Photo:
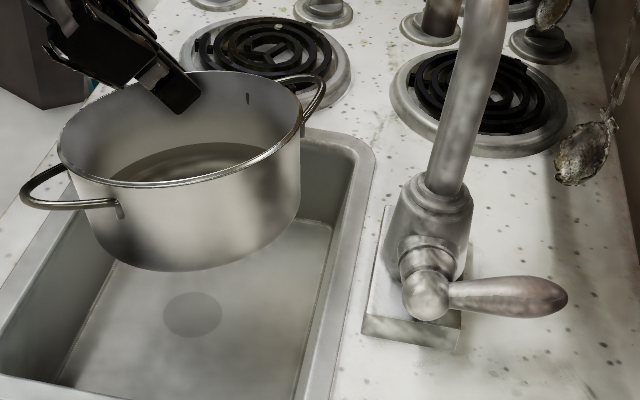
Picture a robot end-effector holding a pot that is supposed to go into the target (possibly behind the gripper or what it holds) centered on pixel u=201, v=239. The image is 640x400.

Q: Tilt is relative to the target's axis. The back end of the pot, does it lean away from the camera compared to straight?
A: Yes

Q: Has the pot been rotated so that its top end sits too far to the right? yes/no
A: no

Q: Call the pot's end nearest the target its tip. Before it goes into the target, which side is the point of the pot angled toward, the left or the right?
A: It's angled toward the right.
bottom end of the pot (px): [199, 216]
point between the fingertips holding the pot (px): [188, 101]
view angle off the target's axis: 45°
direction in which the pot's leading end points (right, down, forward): [0.08, 0.84, 0.54]
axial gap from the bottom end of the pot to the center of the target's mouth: 19.4 mm
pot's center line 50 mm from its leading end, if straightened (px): [197, 147]
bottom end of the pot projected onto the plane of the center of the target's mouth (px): [200, 240]
